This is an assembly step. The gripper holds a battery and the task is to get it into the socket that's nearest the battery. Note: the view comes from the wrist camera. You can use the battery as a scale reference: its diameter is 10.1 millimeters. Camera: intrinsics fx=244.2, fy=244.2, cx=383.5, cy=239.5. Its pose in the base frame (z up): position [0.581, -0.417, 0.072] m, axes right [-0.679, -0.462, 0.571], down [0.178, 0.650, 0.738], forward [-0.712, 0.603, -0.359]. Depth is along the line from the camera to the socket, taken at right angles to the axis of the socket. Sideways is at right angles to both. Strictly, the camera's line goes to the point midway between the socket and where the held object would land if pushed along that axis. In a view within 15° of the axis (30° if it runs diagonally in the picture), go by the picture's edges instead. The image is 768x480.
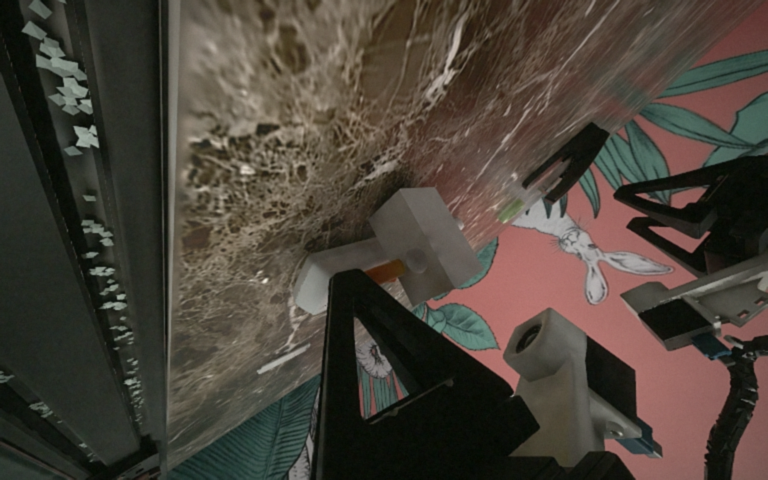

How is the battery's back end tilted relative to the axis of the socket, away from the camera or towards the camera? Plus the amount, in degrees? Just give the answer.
away, 14 degrees

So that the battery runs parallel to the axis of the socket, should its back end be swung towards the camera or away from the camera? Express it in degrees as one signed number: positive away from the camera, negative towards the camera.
-14

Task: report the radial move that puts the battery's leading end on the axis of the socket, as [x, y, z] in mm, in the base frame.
[0.0, -9.6, 3.7]

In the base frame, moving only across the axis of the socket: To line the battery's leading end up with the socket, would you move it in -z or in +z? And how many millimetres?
+z, 4 mm

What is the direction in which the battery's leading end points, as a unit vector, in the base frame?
[-0.97, -0.23, 0.08]

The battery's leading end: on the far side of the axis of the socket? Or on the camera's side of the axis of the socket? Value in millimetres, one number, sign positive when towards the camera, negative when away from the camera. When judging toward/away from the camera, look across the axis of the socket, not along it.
-10

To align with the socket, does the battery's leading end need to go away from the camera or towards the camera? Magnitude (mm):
towards, 10 mm

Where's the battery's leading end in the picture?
(401, 266)

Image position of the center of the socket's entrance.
(416, 260)

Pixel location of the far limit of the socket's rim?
(406, 264)

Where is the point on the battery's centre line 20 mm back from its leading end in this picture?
(372, 277)

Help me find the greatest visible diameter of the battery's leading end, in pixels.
17 px

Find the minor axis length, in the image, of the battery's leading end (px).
9 px

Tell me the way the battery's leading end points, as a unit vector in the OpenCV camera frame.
[0.81, -0.26, 0.52]

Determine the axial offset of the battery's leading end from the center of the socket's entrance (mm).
2 mm

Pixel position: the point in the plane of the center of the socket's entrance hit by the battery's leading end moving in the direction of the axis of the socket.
(403, 265)

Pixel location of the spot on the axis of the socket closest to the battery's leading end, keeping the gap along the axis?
(414, 261)
